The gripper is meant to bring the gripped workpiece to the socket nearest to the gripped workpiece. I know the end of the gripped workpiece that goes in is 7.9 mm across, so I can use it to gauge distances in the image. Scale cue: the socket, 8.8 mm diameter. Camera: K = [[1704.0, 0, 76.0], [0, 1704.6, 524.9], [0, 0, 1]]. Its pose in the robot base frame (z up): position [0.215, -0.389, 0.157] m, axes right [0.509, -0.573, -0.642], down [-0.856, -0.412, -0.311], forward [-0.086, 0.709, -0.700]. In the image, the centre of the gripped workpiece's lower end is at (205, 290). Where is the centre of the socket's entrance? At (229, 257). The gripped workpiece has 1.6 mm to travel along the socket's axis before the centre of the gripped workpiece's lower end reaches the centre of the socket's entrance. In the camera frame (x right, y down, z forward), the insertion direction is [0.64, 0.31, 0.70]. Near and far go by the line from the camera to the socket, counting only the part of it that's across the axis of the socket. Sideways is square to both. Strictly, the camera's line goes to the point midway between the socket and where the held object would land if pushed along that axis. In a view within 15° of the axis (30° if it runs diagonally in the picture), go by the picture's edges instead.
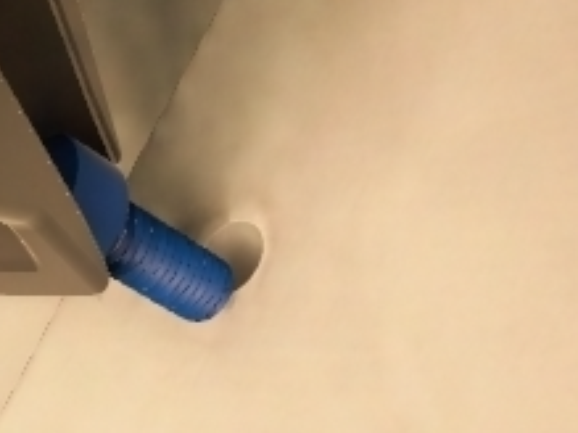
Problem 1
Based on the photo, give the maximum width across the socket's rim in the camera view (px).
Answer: 80 px
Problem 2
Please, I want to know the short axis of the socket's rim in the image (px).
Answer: 55 px
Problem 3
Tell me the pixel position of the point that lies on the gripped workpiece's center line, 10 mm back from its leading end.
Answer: (147, 255)
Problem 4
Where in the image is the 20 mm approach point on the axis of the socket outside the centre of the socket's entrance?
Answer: (118, 176)
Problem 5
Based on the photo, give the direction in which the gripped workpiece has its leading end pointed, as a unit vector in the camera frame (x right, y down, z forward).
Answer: [0.67, 0.28, 0.68]
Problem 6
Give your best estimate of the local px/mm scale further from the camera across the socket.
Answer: 6.2
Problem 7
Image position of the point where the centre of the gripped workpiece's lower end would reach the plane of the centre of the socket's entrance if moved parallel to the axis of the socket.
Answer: (213, 296)
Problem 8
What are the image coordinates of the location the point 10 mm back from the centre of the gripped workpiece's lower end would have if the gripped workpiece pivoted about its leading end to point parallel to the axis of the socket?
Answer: (150, 252)
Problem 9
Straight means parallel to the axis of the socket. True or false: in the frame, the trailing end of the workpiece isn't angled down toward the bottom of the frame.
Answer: False
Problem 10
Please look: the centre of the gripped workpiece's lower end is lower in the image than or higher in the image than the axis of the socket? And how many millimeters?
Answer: Lower, 4.5 mm
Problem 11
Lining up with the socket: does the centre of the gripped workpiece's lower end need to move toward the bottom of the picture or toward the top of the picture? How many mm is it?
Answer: Up, 4.5 mm
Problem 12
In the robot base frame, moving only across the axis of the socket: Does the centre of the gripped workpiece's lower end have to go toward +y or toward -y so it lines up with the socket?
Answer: +y
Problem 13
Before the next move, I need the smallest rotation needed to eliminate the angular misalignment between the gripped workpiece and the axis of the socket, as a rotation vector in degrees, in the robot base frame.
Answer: [1, 2, 0]
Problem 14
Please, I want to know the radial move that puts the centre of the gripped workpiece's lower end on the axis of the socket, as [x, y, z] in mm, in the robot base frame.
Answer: [4.7, 1.1, 0.0]
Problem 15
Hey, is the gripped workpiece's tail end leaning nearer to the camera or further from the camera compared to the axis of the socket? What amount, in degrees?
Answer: Further, 1°
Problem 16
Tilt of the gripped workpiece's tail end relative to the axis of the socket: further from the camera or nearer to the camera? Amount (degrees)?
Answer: Further, 1°
